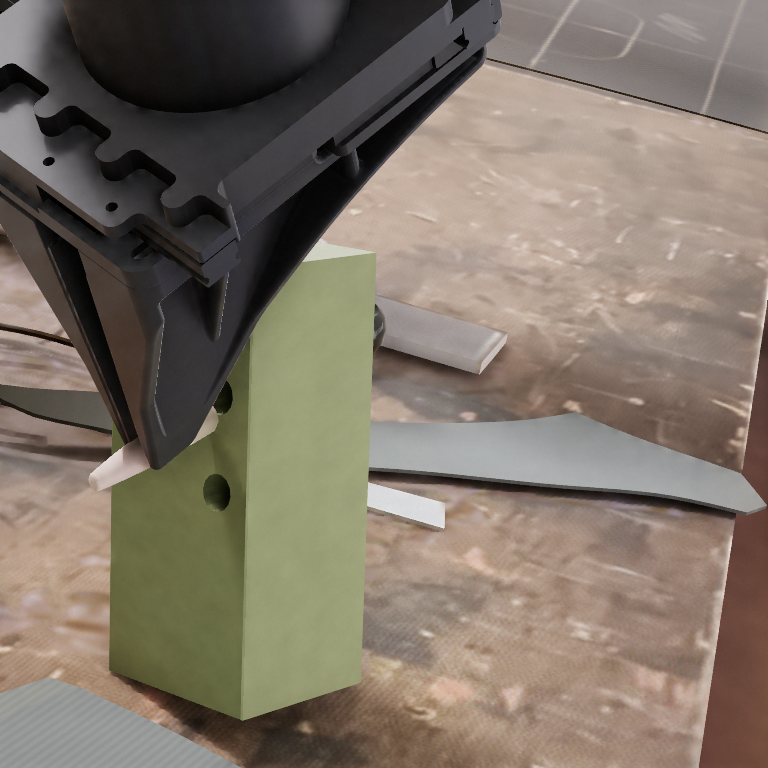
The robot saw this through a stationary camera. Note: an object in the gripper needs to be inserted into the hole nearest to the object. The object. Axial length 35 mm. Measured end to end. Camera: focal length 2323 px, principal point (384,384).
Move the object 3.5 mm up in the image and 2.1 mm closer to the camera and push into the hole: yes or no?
No. Swing the object's rear end 17.7 deg up in the image and 14.9 deg closer to the camera, pivoting on its leading end. Then make that move, and slide it straight in.
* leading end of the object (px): (211,412)
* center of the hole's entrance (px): (218,395)
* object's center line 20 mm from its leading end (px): (143,451)
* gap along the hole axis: 1.4 mm
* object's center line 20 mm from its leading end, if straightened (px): (147,424)
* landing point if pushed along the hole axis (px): (215,411)
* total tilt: 22.9 deg
